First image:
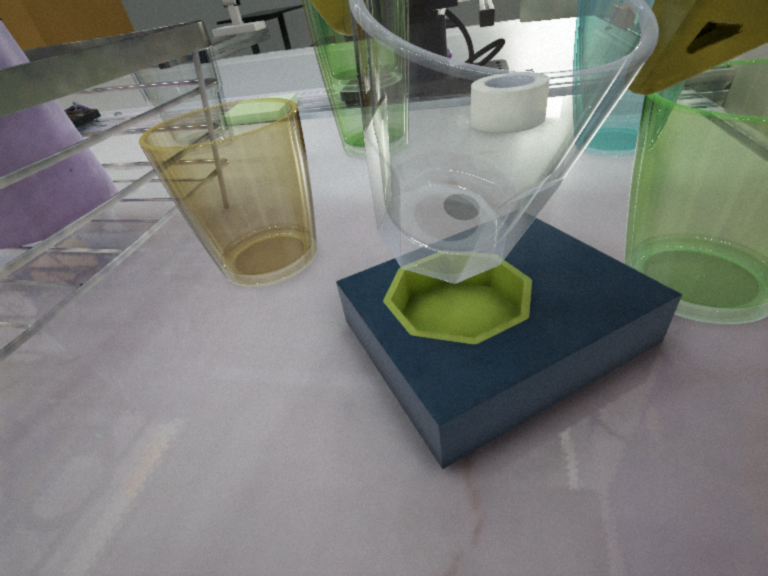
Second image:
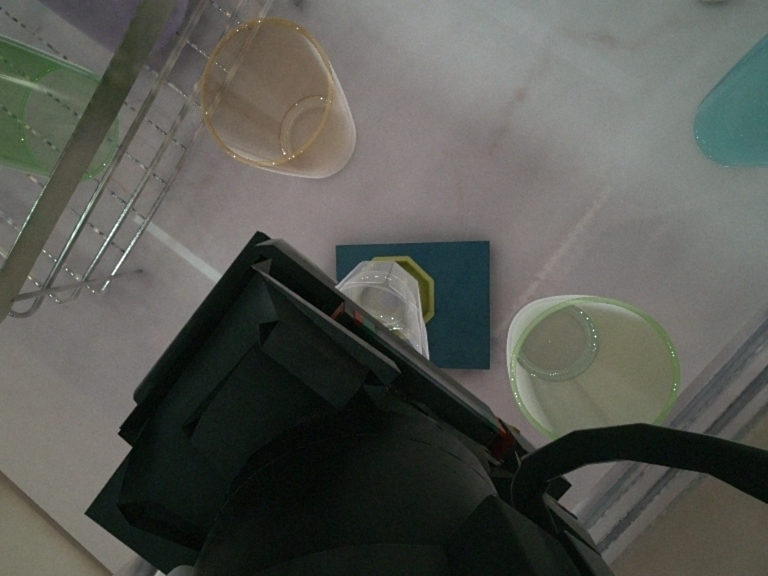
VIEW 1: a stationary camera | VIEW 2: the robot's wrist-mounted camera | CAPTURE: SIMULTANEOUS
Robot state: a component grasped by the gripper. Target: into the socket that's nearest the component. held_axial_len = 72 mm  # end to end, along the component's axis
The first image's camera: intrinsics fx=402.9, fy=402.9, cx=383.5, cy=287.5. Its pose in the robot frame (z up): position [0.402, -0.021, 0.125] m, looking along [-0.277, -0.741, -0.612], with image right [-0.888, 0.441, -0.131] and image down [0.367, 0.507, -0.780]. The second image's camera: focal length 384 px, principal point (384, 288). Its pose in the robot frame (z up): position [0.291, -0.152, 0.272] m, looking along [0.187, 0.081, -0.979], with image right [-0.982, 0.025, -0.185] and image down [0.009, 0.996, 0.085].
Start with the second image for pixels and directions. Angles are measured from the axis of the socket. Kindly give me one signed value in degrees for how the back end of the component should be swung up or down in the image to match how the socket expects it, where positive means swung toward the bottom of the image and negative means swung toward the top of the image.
-21°
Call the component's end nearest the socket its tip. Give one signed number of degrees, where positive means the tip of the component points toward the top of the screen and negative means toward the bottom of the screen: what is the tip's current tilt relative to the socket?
21
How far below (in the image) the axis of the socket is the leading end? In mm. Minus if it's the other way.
-4.5
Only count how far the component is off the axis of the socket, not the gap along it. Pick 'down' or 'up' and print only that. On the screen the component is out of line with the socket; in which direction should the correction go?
down
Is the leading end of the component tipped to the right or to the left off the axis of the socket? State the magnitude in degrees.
Left, 1 deg
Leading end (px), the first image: (443, 229)
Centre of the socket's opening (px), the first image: (457, 290)
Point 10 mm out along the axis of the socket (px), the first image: (456, 269)
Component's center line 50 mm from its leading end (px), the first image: (476, 97)
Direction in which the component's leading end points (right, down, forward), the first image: [-0.05, 0.55, 0.83]
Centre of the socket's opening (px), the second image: (392, 298)
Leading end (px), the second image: (381, 295)
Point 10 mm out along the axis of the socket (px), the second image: (389, 299)
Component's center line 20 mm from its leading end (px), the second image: (375, 311)
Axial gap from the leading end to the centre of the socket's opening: 26.1 mm
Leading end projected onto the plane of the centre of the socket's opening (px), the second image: (388, 291)
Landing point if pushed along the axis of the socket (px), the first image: (446, 286)
